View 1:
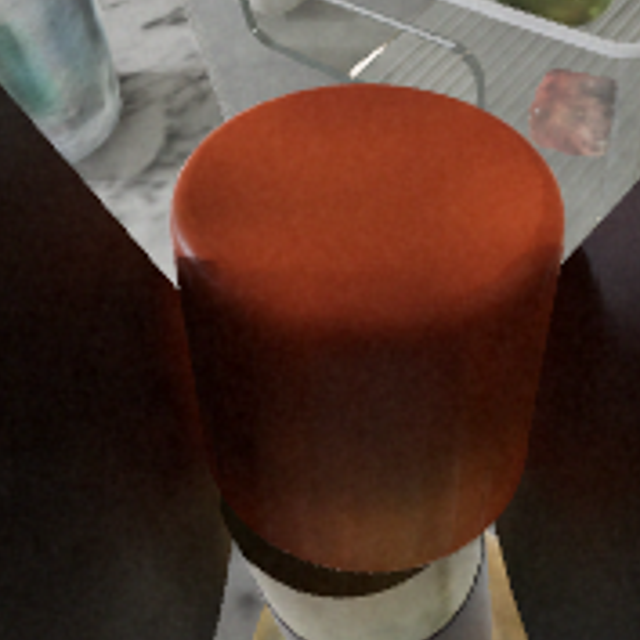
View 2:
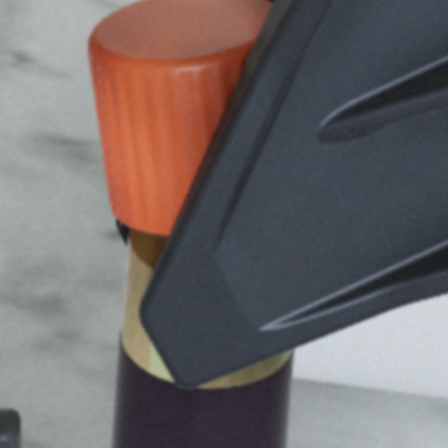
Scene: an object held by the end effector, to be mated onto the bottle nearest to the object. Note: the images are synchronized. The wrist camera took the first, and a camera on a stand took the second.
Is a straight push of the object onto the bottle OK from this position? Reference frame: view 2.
Not yet. Swing the object's tail end 11 degrees right and 6 degrees towards the camera, pivoting on its leading end. Shift the object 1.0 mm right and 2.1 mm towards the camera. Then guide it straight on.
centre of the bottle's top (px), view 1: (342, 453)
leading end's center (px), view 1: (362, 412)
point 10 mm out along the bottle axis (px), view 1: (322, 389)
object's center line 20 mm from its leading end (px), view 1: (364, 202)
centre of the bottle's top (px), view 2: (214, 238)
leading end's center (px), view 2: (209, 193)
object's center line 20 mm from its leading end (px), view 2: (187, 38)
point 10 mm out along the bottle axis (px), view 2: (219, 166)
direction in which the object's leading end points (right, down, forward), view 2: [0.08, 0.90, 0.42]
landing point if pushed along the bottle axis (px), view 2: (207, 228)
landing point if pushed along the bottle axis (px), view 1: (369, 443)
